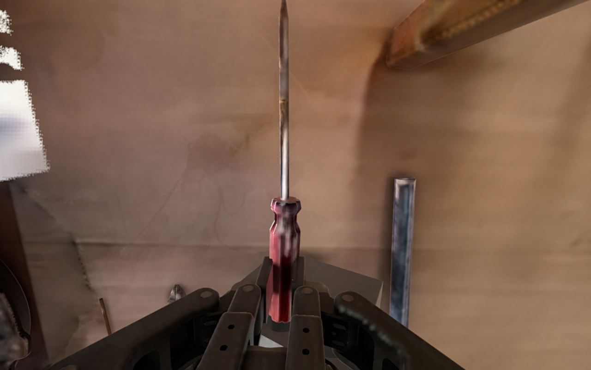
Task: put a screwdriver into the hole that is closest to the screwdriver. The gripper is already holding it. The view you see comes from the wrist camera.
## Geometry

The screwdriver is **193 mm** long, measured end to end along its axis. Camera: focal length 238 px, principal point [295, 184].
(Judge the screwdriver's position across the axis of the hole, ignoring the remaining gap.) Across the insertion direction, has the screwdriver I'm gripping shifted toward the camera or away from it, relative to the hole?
It has shifted toward the camera.
